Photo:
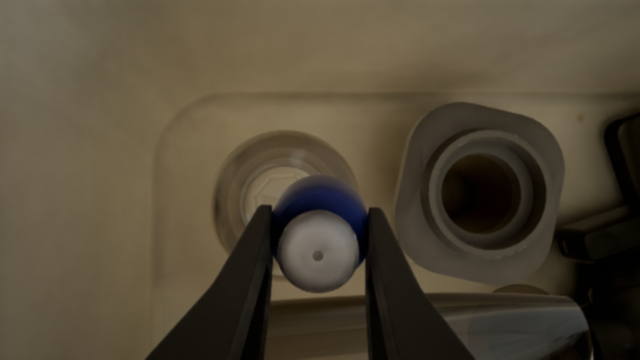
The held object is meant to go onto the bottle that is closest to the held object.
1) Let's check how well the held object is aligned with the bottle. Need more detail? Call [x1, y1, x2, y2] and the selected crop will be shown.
[160, 90, 430, 360]
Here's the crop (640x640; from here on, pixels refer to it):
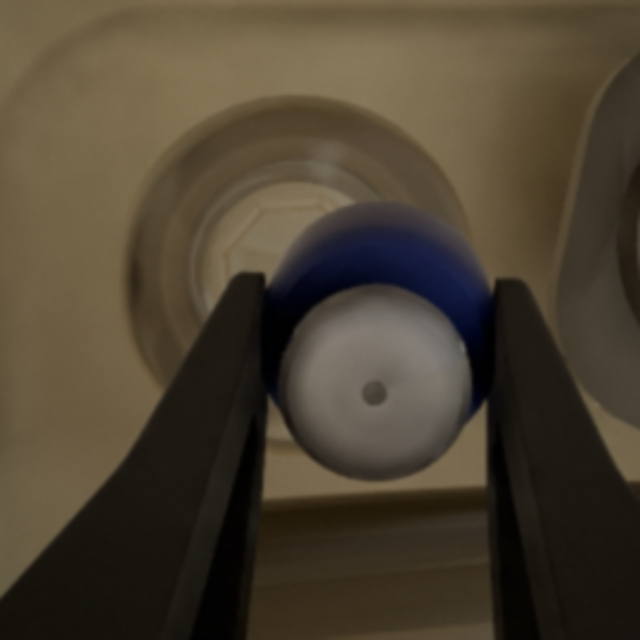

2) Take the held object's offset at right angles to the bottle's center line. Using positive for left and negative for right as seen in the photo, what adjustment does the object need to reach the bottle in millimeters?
+9.8 mm

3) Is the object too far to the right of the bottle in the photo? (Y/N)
Y

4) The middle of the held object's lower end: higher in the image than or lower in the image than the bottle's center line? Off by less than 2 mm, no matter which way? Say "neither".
lower

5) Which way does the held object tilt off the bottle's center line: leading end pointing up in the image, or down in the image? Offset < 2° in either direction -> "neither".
up

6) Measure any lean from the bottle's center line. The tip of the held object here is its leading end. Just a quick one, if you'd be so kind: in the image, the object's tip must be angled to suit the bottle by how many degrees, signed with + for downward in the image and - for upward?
+13°

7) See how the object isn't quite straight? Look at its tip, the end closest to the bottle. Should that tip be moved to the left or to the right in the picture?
Left
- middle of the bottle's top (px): (296, 277)
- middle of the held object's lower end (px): (380, 311)
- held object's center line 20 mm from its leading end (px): (376, 362)
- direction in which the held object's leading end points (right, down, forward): [0.02, -0.18, 0.98]

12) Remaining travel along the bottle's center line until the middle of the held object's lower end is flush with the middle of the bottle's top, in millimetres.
Can't tell exactly when looking along the axis: about 0 to 11 mm. A side view would settle it.
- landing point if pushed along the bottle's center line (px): (378, 310)
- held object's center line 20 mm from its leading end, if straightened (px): (392, 318)
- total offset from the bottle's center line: 10.6 mm
